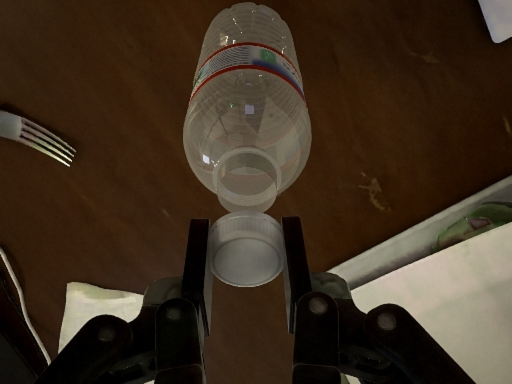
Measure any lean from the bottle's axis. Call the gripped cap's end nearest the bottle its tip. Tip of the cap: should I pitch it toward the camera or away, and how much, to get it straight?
Away, 3°

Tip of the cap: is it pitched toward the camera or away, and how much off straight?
Toward, 3°

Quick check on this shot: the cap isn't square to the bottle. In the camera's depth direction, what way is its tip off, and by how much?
Toward the camera, 3°

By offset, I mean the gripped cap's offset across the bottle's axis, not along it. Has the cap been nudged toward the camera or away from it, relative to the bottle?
Away from it

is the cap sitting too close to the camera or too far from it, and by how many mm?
too far from the camera, 4.0 mm
